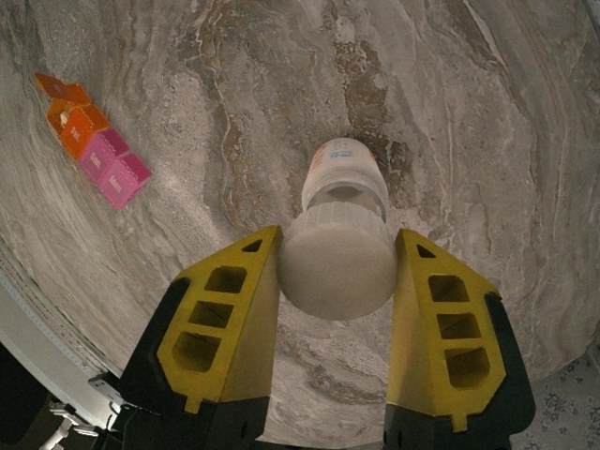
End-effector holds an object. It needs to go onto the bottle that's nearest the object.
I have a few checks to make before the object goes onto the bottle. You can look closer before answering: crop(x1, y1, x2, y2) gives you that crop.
crop(240, 180, 420, 360)
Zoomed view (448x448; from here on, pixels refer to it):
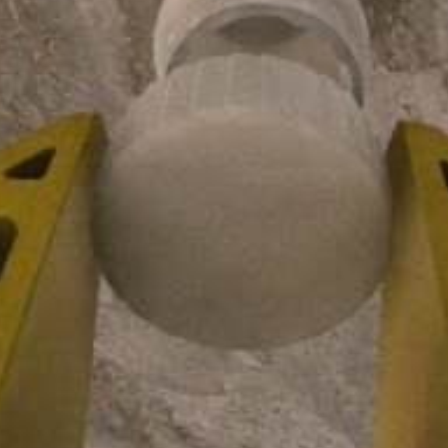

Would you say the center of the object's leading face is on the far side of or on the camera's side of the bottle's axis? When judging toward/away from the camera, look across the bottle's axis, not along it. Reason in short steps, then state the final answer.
Leading end at [244, 182], bottle at [263, 100]
Gap along the axis ≈ 23.3 mm
Pushed straight on, it lands at [246, 110]
Its miss has a component of 9.7 px away from the camera
Scale that way ≈ 5.12 px/mm
Offset = 9.7 / 5.12 = 1.9 mm
Answer: Far side

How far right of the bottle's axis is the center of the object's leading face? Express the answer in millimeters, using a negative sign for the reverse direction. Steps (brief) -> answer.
Leading end at [244, 182], bottle at [263, 100]
Gap along the axis ≈ 23.3 mm
Pushed straight on, it lands at [246, 110]
Its miss has a component of 16.8 px left
Scale that way ≈ 5.73 px/mm
Offset = 16.8 / 5.73 = 2.9 mm
Answer: -2.9

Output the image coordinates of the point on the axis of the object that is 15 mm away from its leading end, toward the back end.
[241, 245]

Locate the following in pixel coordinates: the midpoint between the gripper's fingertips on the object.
[246, 134]

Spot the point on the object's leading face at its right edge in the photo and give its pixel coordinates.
[384, 183]

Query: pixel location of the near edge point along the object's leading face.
[243, 52]

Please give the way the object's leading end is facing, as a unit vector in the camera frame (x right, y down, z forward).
[0.14, -0.46, 0.88]

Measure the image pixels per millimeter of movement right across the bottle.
5.7

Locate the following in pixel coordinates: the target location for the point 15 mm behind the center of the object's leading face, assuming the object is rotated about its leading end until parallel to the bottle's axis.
[243, 244]
